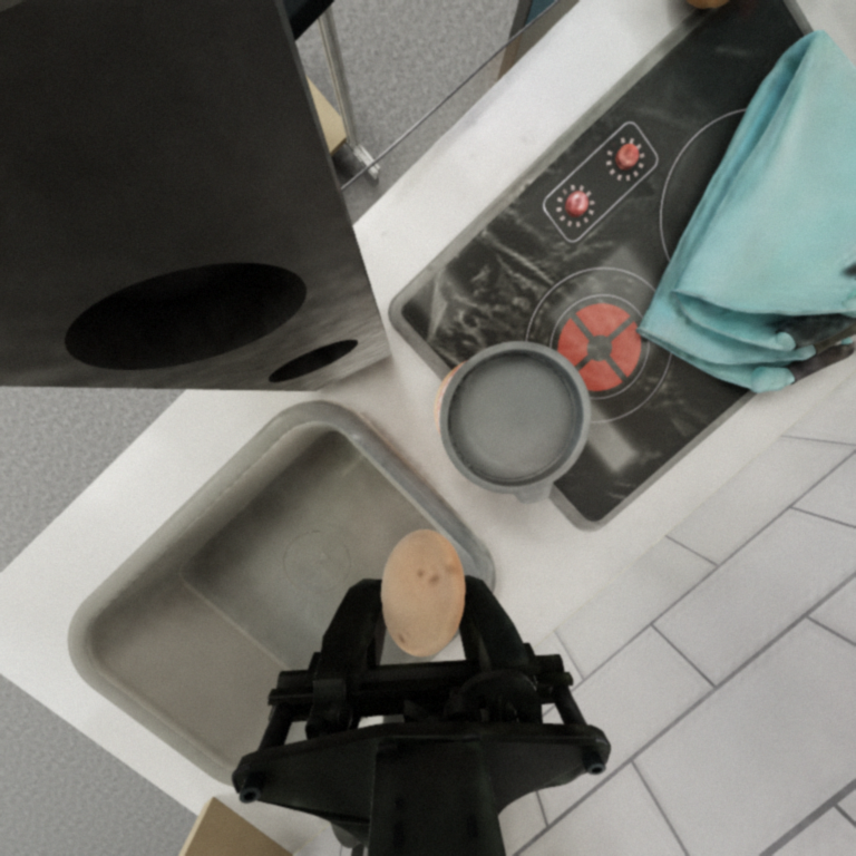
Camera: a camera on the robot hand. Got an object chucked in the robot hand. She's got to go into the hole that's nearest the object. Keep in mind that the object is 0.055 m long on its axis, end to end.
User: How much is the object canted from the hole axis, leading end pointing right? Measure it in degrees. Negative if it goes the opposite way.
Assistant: 27.0
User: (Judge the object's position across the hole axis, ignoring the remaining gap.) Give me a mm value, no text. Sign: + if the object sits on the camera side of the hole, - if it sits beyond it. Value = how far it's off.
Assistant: -10
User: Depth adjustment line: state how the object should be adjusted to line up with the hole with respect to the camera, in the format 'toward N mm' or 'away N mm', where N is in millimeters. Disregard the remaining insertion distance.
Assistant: toward 10 mm
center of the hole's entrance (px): (315, 361)
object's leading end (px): (425, 532)
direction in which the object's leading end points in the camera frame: [0.04, -0.99, -0.15]
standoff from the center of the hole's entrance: 81 mm
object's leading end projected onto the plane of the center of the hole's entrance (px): (335, 358)
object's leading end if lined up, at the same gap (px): (415, 551)
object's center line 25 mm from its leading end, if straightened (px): (450, 580)
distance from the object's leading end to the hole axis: 12 mm
